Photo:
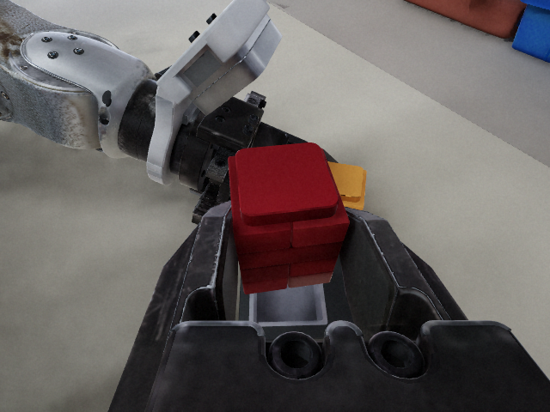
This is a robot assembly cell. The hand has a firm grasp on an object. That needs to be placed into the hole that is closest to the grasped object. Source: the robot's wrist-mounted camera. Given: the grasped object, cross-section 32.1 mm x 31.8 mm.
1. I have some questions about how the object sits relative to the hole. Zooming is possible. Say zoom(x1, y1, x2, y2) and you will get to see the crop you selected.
zoom(150, 170, 390, 410)
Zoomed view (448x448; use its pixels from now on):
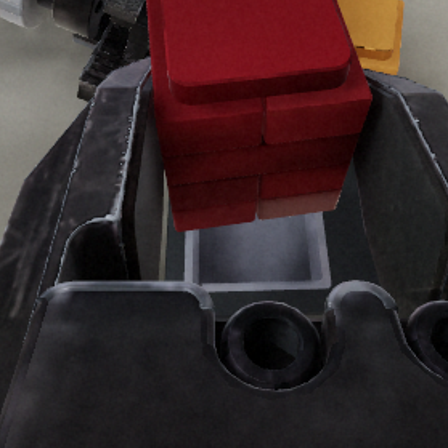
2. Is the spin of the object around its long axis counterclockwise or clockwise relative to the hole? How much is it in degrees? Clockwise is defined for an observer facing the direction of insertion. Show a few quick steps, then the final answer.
Across its bottom, its midline runs from (168, 162) to (317, 142)
Matched to the hole, that would run from (168, 153) to (319, 150)
So it's rolled about 7° counterclockwise
=> counterclockwise, 7 degrees
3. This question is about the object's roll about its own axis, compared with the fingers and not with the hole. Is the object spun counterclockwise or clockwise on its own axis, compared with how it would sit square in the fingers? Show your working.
Across its bottom, its midline runs from (168, 162) to (317, 142)
Square in the fingers, that would run from (168, 152) to (319, 152)
So it's rolled about 8° counterclockwise
=> counterclockwise
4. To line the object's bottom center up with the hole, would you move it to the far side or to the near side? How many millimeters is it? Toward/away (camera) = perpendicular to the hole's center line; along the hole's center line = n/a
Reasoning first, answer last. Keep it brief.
Bottom at (244, 152), hole at (254, 220)
Gap along the axis ≈ 41.4 mm
Pushed straight in, it lands at (244, 229)
Its miss has a component of 9.2 px to the near side
Scale that way ≈ 3.51 px/mm
Offset = 9.2 / 3.51 = 2.6 mm
=> far side, 2.6 mm
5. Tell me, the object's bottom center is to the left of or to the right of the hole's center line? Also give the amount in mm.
left, 2.7 mm
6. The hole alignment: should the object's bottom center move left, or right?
right
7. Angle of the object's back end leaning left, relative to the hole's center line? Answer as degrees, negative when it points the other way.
-1
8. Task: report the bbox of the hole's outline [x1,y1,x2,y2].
[192, 165, 322, 284]
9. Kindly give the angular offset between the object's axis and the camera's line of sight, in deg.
30 degrees
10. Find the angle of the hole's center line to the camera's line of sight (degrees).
23 degrees
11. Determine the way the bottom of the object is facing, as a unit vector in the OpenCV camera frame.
[0.00, 0.63, 0.78]
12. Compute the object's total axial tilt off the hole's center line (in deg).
1 degree
